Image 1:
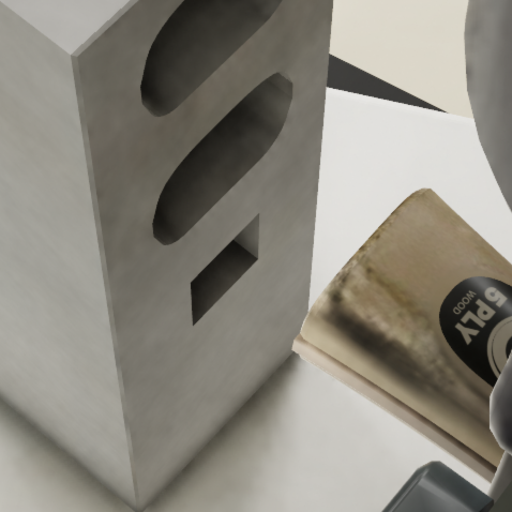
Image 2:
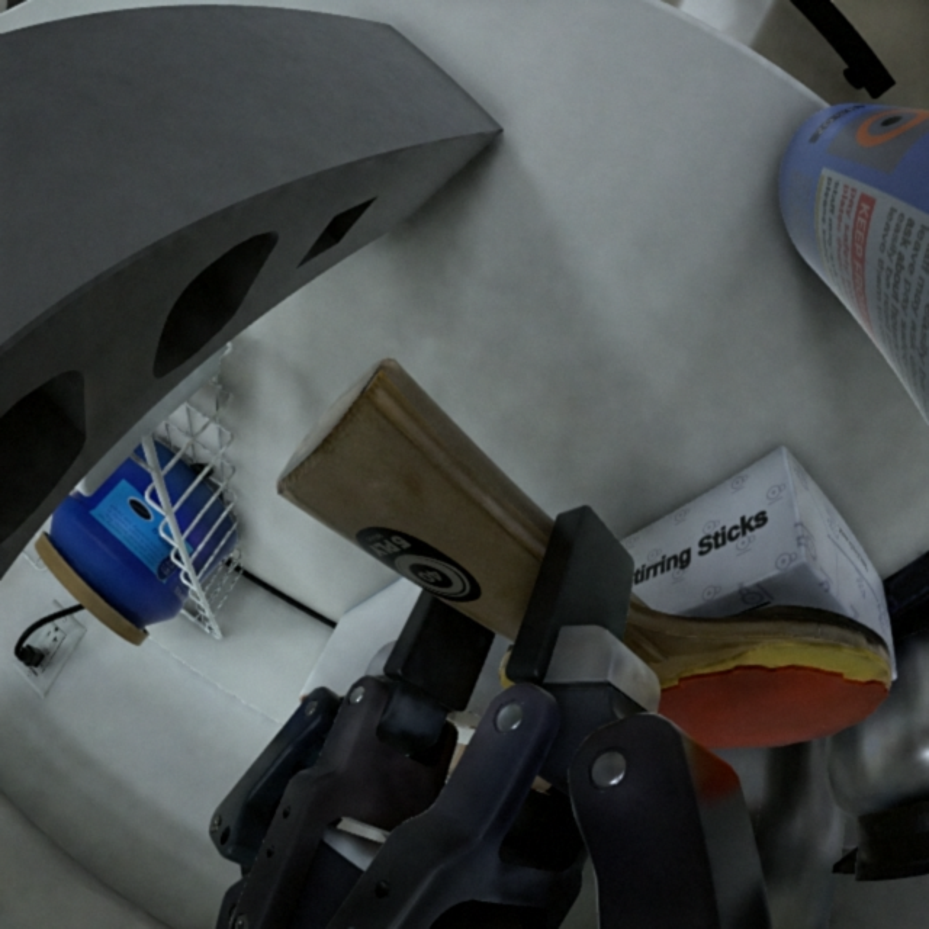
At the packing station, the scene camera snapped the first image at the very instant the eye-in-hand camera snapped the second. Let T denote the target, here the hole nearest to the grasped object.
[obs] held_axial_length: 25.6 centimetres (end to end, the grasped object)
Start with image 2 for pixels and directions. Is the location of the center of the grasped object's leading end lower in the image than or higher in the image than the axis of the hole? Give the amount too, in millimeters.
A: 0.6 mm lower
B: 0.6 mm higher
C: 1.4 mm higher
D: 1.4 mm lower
A

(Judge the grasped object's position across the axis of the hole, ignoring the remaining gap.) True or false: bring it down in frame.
False

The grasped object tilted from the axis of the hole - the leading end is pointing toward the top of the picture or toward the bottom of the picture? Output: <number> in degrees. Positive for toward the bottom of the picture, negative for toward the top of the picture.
3.5

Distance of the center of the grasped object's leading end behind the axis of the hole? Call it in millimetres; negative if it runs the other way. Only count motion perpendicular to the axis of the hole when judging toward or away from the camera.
0.5

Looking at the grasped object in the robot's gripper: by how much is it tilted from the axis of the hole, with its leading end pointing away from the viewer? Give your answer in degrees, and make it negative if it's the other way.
-2.5

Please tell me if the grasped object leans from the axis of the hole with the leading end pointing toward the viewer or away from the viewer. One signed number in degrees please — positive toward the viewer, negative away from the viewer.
2.5

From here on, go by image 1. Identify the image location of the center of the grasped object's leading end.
(357, 266)

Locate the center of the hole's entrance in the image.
(224, 159)

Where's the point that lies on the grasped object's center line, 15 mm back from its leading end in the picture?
(431, 325)

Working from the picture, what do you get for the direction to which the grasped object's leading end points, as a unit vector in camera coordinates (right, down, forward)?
[-0.76, -0.62, 0.21]

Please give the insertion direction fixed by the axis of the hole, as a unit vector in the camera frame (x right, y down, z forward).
[-0.76, -0.59, 0.27]

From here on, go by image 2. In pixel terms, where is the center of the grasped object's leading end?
(322, 422)

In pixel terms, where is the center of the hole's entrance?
(211, 307)

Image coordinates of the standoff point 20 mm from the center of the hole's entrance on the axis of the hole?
(289, 385)

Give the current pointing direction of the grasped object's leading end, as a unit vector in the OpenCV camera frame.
[-0.68, -0.61, -0.39]

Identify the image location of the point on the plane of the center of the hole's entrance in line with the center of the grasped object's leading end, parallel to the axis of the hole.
(209, 310)

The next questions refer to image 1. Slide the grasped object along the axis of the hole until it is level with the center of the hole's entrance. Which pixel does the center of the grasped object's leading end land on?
(221, 161)

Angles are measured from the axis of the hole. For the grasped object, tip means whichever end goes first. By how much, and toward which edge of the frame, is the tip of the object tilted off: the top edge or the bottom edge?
1.6° toward the top edge
